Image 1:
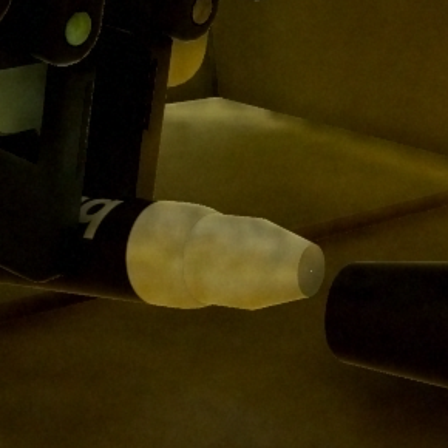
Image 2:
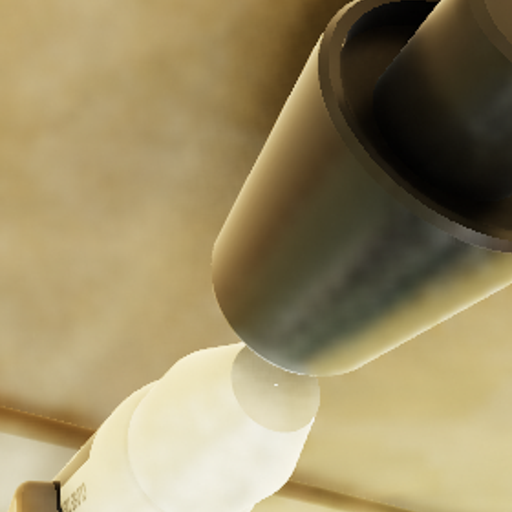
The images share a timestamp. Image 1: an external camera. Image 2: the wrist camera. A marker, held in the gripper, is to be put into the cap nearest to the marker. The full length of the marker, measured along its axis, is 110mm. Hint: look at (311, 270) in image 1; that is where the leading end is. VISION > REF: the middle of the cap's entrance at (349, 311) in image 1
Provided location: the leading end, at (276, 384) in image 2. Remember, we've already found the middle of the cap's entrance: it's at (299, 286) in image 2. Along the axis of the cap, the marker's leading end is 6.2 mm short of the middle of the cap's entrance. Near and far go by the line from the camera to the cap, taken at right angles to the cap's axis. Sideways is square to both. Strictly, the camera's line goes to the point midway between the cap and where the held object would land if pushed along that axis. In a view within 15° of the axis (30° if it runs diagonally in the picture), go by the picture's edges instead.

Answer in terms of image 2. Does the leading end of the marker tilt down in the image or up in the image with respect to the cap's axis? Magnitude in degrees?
down, 1 degree
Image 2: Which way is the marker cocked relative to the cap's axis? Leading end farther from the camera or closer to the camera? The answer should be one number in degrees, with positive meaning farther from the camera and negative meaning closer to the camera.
1
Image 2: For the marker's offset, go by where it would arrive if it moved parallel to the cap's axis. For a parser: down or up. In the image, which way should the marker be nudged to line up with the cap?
up
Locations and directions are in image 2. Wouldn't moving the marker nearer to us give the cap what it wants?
No
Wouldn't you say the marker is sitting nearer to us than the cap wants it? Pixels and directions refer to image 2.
Yes
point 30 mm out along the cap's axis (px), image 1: (186, 291)
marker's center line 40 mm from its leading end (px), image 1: (109, 246)
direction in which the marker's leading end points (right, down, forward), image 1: [0.89, 0.10, -0.43]
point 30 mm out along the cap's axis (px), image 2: (182, 408)
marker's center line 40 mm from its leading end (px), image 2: (133, 498)
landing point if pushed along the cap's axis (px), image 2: (308, 356)
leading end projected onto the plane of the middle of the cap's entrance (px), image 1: (347, 274)
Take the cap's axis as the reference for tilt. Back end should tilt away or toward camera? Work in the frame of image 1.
toward
